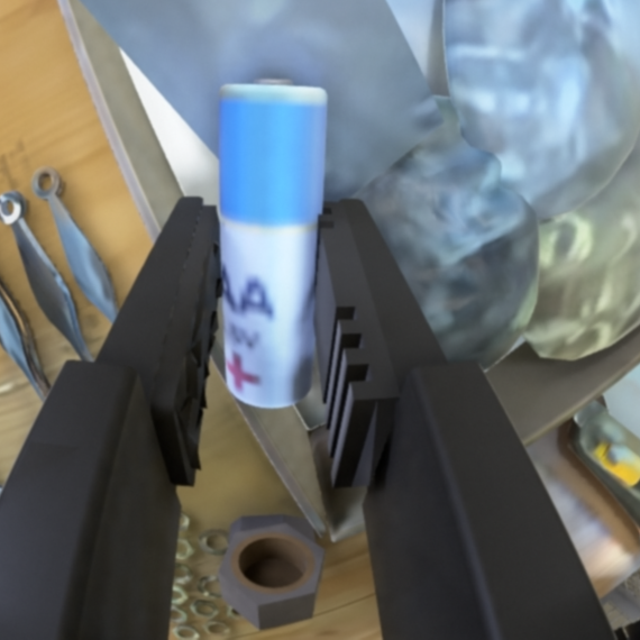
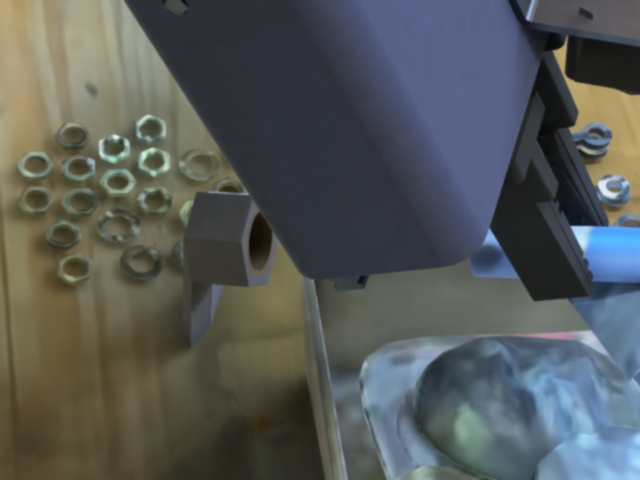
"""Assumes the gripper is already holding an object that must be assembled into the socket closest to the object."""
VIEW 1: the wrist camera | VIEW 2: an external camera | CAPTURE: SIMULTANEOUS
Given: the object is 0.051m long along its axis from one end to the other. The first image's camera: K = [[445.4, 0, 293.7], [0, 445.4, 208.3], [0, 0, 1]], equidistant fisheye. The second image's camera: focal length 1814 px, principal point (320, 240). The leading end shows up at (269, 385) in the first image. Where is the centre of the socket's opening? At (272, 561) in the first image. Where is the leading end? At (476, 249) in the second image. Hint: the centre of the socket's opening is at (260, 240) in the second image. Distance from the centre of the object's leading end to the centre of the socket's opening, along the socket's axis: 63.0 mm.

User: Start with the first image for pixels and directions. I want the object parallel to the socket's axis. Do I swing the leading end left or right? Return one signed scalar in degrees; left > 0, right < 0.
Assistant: 0

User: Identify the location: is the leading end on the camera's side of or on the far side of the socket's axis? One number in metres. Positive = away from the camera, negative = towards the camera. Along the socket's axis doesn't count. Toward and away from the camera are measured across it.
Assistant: -0.002

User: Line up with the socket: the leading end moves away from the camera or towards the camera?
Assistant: away

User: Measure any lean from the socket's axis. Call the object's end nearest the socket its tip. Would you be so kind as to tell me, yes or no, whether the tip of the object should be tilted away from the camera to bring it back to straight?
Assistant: No

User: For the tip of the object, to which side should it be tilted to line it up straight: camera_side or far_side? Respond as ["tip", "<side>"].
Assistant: ["tip", "camera_side"]

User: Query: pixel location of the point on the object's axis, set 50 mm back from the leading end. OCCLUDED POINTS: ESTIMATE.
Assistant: (274, 86)

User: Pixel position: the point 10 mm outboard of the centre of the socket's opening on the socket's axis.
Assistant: (272, 542)

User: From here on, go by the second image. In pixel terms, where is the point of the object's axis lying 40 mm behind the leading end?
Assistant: (622, 255)

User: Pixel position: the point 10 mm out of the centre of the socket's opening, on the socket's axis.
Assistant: (293, 243)

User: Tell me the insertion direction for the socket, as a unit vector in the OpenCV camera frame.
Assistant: [-0.94, -0.07, 0.33]

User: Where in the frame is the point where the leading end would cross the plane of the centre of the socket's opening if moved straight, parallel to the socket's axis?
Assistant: (259, 234)

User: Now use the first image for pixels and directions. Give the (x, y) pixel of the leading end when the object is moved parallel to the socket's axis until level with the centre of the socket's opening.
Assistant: (271, 568)

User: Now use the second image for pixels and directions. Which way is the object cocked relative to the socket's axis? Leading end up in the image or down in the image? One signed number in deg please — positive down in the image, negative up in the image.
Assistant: 2
